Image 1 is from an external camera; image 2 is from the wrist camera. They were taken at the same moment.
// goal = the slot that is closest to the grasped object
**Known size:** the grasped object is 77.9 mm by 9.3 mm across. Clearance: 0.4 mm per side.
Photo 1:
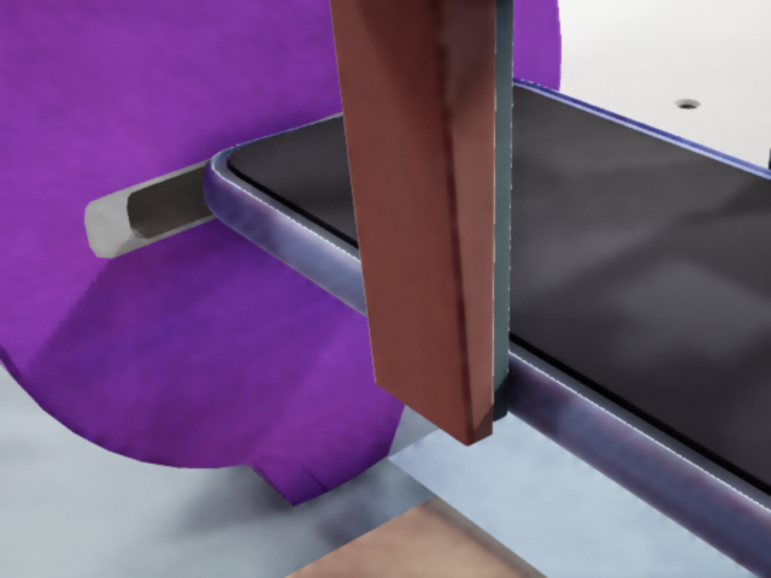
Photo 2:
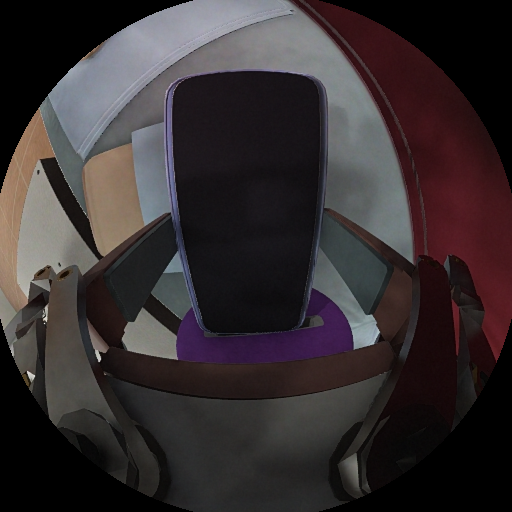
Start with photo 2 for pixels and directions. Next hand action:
Twist the grasped object 3 deg counterclockwise, as seen from its rear end. Move the grasped object 10.5 mm right and 2.9 mm away from the camera. Then push it straight in.
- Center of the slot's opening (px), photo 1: (308, 153)
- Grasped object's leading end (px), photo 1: (353, 128)
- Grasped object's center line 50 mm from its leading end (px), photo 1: (524, 211)
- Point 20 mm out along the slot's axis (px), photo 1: (370, 185)
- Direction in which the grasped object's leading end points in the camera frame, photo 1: [-0.60, -0.37, 0.71]
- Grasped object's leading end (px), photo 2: (251, 330)
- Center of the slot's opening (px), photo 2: (265, 327)
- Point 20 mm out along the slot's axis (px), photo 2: (265, 309)
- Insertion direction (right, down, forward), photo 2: [0.02, 0.89, 0.46]
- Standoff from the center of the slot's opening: 0.4 mm
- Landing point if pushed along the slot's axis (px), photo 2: (251, 330)
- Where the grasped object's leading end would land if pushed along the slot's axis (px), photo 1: (351, 128)
